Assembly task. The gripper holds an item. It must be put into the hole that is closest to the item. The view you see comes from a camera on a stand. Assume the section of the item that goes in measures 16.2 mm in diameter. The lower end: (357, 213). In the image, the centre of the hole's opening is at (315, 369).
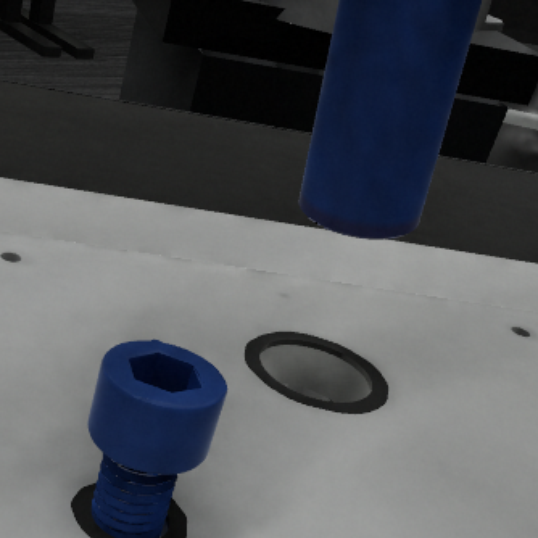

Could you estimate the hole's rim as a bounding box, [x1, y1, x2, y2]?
[260, 339, 372, 402]
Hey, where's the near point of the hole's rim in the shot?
(306, 396)
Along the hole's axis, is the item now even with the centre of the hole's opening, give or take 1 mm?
no
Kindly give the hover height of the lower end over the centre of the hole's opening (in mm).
24.7 mm
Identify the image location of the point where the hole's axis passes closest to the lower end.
(371, 216)
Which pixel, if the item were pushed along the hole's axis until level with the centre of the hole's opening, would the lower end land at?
(303, 366)
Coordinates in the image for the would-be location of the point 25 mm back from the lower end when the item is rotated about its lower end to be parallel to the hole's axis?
(425, 22)
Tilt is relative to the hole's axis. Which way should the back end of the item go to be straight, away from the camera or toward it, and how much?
Away from the camera, 6 degrees.
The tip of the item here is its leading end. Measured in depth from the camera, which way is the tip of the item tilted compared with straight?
Away from the camera
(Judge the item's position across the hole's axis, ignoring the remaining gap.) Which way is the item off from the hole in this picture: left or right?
left
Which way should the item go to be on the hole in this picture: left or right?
right
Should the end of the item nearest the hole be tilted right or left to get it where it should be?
left
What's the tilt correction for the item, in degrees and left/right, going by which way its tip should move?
5° left
